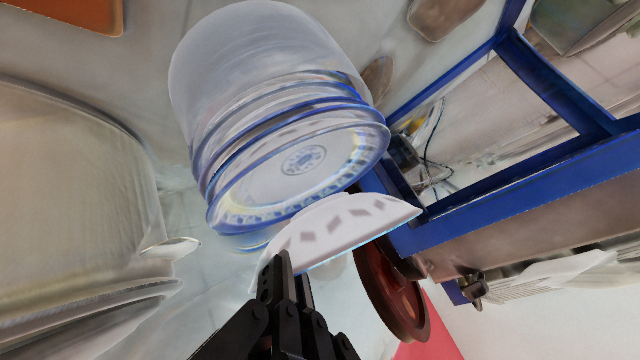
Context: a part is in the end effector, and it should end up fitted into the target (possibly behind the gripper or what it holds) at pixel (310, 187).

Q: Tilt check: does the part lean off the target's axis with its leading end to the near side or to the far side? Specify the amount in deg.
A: 1 deg to the far side
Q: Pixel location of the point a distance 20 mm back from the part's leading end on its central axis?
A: (327, 224)
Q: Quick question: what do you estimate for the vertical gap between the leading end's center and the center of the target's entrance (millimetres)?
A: 16
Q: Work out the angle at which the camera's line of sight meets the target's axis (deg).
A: 73
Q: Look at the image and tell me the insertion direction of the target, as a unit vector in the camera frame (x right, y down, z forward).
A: [-0.44, -0.84, 0.31]
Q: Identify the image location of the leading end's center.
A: (319, 207)
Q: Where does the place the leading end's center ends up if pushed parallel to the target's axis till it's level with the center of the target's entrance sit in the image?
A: (313, 195)
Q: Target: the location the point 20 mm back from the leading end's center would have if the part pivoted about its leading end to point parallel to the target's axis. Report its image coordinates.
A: (328, 224)
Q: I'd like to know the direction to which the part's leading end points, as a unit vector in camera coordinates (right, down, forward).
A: [-0.42, -0.85, 0.32]
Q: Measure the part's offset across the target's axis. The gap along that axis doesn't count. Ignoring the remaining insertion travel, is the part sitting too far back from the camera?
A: Yes.
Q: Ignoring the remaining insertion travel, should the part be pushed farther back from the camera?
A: No.
